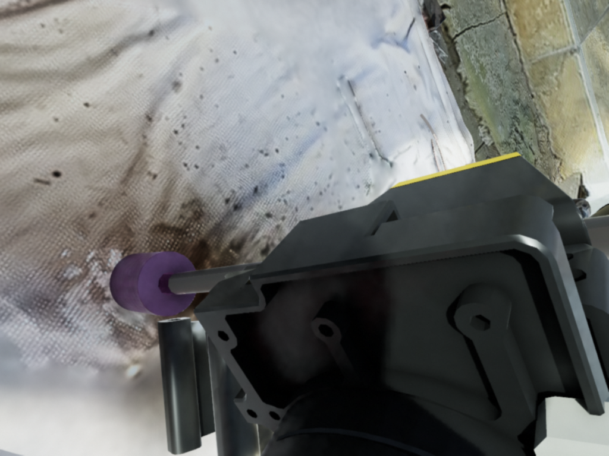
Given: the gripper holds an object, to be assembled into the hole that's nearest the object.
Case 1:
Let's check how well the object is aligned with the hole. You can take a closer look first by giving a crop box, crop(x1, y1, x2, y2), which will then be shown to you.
crop(140, 240, 240, 340)
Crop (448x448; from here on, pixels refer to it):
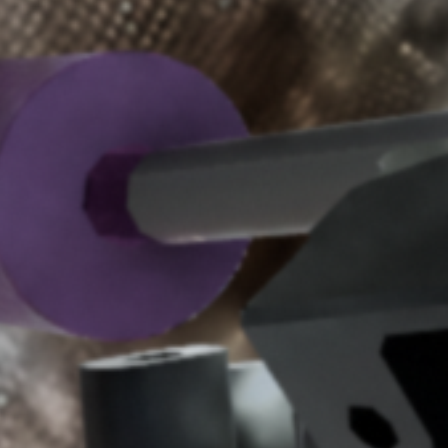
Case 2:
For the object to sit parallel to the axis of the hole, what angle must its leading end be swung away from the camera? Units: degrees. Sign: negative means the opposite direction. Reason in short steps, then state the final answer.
Leading end at (161,195)
30 mm back along its center line: (308,182)
If it were straight, that would be at (283,201)
The difference has a component of 25.2 px farther from the camera
At about 7.77 px/mm, that's 25.2 / 7.77 = 3.2 mm
Its back end leans asin(3.2 / 30) = 6° that way, so its leading end points closer to the camera
Answer: 6
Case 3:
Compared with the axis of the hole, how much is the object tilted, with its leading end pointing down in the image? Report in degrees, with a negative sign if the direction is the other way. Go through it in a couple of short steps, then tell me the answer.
Leading end at (161,195)
30 mm back along its center line: (308,182)
If it were straight, that would be at (283,201)
The difference has a component of 19.9 px up in the image
At about 8.85 px/mm, that's 19.9 / 8.85 = 2.2 mm
Its back end leans asin(2.2 / 30) = 4° that way, so its leading end points down in the image
Answer: 4
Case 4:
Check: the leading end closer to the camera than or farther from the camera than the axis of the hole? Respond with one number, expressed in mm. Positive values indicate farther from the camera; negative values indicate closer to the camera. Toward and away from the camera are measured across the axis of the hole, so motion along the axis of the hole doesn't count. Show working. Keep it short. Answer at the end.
Leading end at (161,195), hole at (131,195)
Gap along the axis ≈ 2.3 mm
Pushed straight in, it lands at (153,194)
Its miss has a component of 21.4 px farther from the camera
Scale that way ≈ 7.5 px/mm
Offset = 21.4 / 7.5 = 2.9 mm
Answer: 2.9
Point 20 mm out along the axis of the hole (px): (208,198)
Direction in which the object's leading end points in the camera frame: [-0.74, 0.13, 0.65]
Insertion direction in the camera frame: [-0.67, 0.07, 0.74]
